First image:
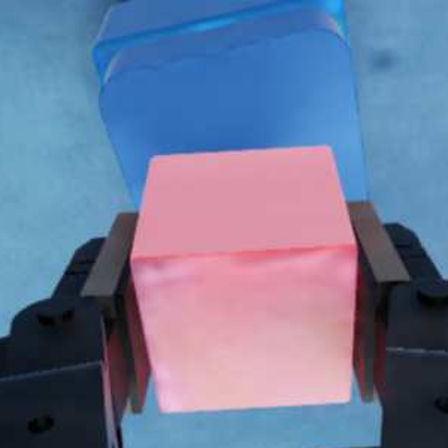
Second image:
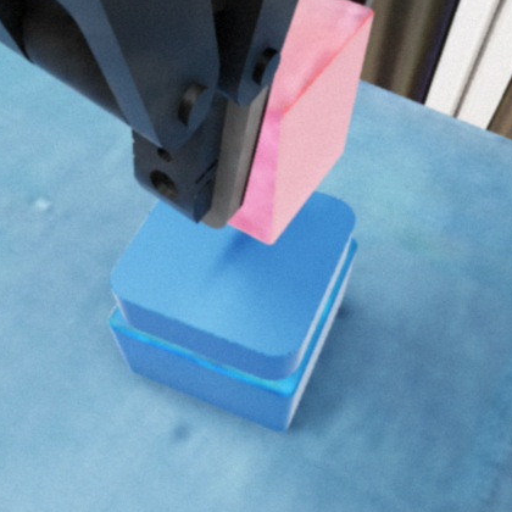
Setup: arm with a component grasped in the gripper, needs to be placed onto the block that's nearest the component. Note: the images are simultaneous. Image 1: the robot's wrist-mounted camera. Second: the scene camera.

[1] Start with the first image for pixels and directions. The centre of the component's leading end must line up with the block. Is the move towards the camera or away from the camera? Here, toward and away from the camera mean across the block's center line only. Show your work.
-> The first image: leading end at (245, 225), block at (244, 167)
The second image: leading end at (246, 168), block at (236, 245)
Let g be the gap along the axis, d the offset away from the first image's camera, and s the offset to the right in the first image
s ≈ -0.7 mm
In the first image it looks 12.1 mm out along the axis: 0.47 g + 0.88 d = 12.1
In the second image it looks 3.2 mm across the axis (right is positive): -0.83 d - 0.55 s = 3.2
Solving: g = 32.1 mm, d = -3.4 mm
Answer: away
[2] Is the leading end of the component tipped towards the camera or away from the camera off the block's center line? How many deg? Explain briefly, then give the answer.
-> Leading end at (245, 225)
30 mm back along its center line: (248, 317)
If it were straight, that would be at (253, 318)
The difference has a component of 0.8 px towards the camera
At about 4.34 px/mm, that's 0.8 / 4.34 = 0.2 mm
Its back end leans asin(0.2 / 30) = 0° that way
Answer: 0 degrees
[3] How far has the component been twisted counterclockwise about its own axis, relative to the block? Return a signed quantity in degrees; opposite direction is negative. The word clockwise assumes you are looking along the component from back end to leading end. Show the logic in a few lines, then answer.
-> Across its leading end, its midline runs from (162, 230) to (329, 220)
Matched to the block, that would run from (164, 240) to (329, 209)
So it's rolled about 9° clockwise
Answer: -9
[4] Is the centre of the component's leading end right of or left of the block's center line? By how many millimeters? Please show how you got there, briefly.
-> Leading end at (245, 225), block at (244, 167)
Gap along the axis ≈ 32.2 mm
Pushed straight on, it lands at (240, 155)
Its miss has a component of 2.7 px left
Scale that way ≈ 3.99 px/mm
Offset = 2.7 / 3.99 = 0.7 mm
Answer: 0.7 mm left
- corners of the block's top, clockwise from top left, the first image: (86, 78), (349, 19), (374, 240), (161, 282)
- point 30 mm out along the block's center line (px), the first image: (249, 232)
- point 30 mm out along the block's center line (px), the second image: (233, 171)
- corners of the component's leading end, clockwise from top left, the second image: (225, 100), (343, 153), (271, 248), (145, 183)
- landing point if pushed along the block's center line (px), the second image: (247, 248)
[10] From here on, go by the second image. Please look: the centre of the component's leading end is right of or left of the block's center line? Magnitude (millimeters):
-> 3.2 mm right
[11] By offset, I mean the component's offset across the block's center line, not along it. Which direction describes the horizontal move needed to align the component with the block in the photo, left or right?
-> Left
